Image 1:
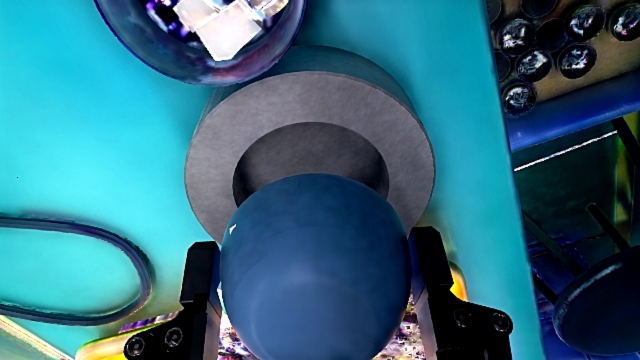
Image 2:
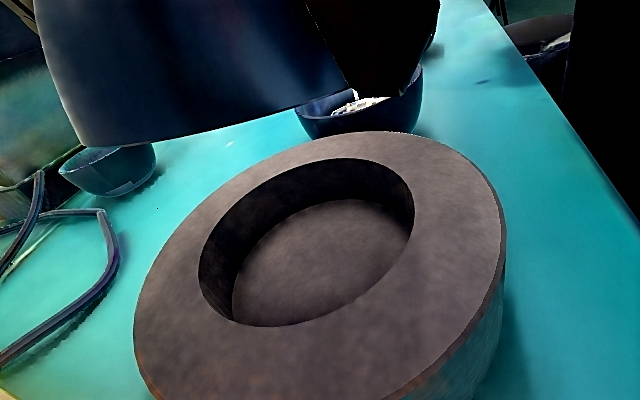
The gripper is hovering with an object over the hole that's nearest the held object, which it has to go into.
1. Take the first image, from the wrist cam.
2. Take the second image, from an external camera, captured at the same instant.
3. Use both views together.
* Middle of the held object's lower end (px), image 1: (315, 256)
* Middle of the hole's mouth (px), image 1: (311, 191)
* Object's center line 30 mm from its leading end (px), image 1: (317, 322)
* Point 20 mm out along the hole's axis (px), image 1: (313, 224)
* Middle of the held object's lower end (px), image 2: (242, 96)
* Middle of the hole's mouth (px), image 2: (300, 221)
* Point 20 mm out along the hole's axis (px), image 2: (271, 164)
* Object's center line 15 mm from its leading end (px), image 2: (218, 18)
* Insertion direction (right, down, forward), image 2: [0.32, 0.75, 0.58]
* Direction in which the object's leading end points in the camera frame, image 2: [0.21, 0.86, 0.46]
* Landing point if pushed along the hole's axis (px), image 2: (303, 218)
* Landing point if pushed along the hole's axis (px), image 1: (311, 188)

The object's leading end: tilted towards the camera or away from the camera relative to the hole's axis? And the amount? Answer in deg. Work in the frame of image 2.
Towards, 7 degrees

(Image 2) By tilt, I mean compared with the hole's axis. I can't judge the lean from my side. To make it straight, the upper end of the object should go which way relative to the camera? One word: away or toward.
toward

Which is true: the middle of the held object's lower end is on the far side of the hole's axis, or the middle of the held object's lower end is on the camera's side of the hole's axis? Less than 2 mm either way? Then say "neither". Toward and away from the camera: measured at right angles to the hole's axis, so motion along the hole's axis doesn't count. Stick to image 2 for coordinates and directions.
neither

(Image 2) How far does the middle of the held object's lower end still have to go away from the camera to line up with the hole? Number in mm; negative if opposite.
-0.6

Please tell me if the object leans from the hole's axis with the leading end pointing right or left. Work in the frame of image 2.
Left

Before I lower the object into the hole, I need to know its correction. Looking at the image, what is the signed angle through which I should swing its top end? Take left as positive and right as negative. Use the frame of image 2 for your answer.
9°

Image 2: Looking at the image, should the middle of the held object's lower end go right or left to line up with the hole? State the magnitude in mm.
Left, 1.1 mm

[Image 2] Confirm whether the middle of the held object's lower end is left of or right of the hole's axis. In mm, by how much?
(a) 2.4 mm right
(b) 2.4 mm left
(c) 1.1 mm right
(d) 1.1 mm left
c
